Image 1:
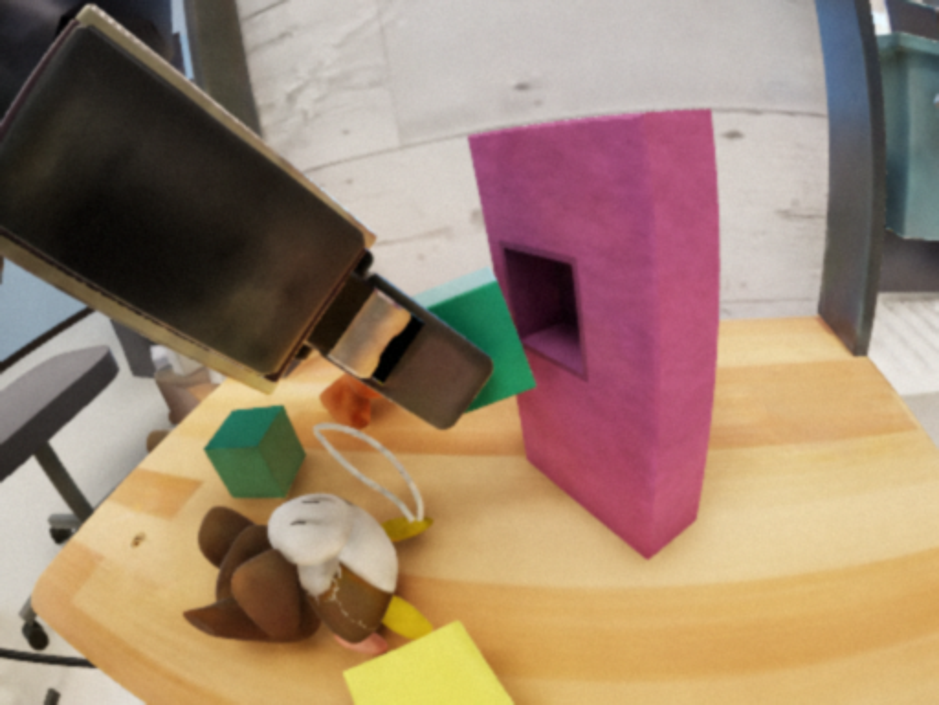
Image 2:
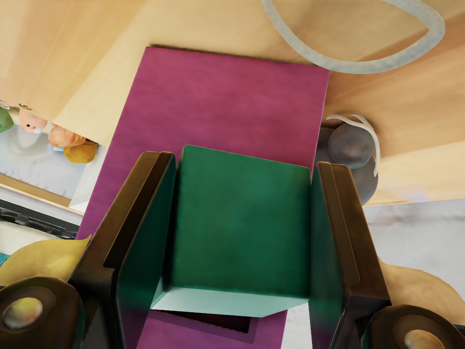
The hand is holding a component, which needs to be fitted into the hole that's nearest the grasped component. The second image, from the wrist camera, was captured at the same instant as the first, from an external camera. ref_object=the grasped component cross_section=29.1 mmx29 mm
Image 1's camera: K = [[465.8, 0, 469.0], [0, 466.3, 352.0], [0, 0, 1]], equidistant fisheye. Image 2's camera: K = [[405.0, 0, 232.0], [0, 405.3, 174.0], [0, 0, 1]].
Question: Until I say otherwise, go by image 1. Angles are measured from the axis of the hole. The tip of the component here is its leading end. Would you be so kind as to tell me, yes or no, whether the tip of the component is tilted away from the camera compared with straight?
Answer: No
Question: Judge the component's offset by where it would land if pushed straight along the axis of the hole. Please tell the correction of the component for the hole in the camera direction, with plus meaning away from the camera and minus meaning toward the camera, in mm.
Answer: -2.9 mm
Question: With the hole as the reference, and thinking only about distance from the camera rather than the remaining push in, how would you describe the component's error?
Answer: Further from the camera than the target
